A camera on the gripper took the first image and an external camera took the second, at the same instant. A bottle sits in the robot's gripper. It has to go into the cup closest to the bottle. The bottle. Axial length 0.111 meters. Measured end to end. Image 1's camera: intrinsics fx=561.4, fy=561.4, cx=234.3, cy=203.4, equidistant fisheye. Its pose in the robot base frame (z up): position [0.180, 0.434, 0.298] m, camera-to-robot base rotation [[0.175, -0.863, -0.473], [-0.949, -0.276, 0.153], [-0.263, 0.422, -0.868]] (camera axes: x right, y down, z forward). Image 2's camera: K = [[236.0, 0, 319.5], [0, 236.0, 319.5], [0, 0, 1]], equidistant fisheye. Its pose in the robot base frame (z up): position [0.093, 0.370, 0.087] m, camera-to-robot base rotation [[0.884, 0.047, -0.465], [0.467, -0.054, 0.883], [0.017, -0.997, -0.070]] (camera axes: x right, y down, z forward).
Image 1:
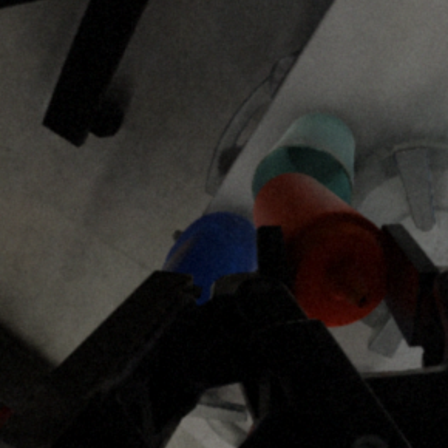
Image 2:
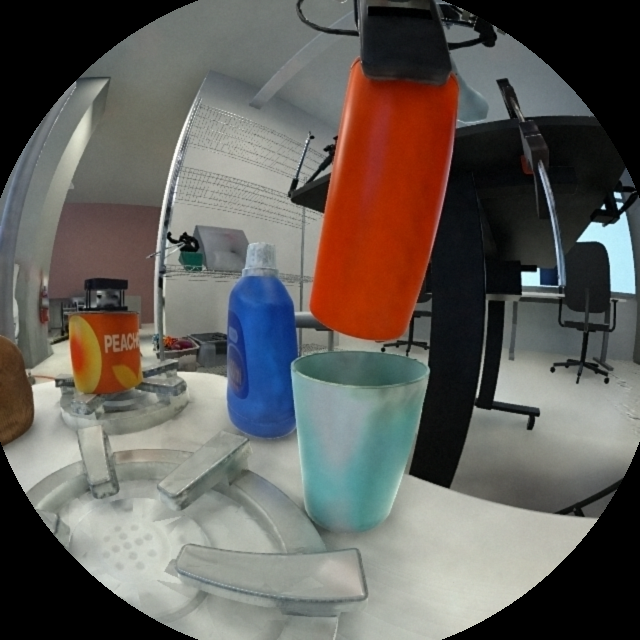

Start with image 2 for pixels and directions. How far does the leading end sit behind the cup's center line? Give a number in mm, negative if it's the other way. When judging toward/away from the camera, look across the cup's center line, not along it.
1.8

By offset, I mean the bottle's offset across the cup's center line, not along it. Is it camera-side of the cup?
No.

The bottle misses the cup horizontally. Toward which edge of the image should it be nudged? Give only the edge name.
right

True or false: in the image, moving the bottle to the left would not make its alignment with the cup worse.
False

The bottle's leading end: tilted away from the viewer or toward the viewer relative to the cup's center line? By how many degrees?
20° away

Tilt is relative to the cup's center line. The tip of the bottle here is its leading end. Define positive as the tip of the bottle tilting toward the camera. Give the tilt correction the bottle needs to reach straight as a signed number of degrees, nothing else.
20

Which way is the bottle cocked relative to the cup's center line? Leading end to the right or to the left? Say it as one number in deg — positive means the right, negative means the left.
-12
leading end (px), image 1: x=292, y=211
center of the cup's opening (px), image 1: x=301, y=192
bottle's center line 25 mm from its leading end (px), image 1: x=302, y=224
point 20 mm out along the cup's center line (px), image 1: x=294, y=212
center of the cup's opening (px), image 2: x=360, y=363
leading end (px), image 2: x=358, y=315
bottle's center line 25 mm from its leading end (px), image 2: x=375, y=243
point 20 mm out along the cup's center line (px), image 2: x=362, y=304
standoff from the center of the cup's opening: 16.3 mm
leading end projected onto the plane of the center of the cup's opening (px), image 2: x=356, y=362
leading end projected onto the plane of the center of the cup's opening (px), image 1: x=298, y=195
